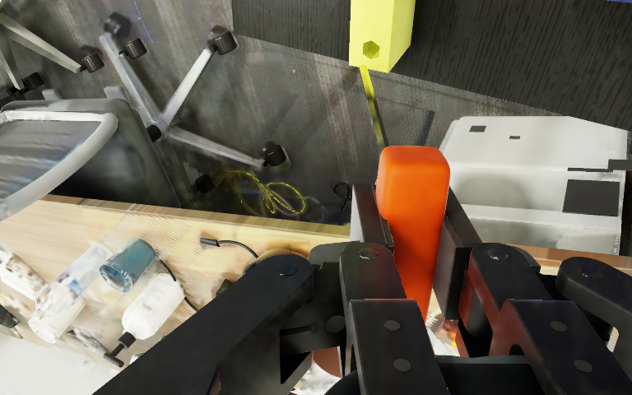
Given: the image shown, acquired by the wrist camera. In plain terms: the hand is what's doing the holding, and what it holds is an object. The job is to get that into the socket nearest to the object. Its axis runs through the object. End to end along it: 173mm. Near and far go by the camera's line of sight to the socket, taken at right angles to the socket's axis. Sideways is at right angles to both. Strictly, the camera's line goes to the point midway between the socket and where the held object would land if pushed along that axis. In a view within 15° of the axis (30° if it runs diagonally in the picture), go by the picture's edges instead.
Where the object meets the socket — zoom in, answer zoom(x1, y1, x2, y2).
zoom(310, 10, 410, 110)
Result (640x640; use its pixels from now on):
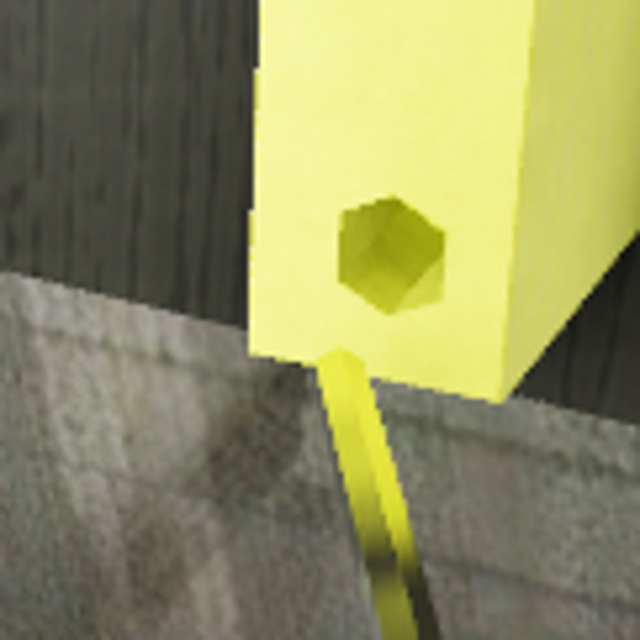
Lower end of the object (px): [337, 369]
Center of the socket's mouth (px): [391, 256]
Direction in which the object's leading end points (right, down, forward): [0.00, -0.53, 0.85]
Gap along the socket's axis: 5.9 mm
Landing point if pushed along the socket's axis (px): [362, 341]
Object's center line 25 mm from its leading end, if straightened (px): [221, 501]
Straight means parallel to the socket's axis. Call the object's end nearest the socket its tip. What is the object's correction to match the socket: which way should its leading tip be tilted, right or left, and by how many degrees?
Right, 15 degrees
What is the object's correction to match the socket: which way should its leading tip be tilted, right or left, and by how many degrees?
Right, 15 degrees
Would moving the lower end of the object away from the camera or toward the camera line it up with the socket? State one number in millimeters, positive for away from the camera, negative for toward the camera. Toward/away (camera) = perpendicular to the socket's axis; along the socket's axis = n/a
-7.8
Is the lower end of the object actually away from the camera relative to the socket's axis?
Yes
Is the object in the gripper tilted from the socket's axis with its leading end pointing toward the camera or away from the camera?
Away
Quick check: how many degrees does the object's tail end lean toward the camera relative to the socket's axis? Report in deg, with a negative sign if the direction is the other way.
+21
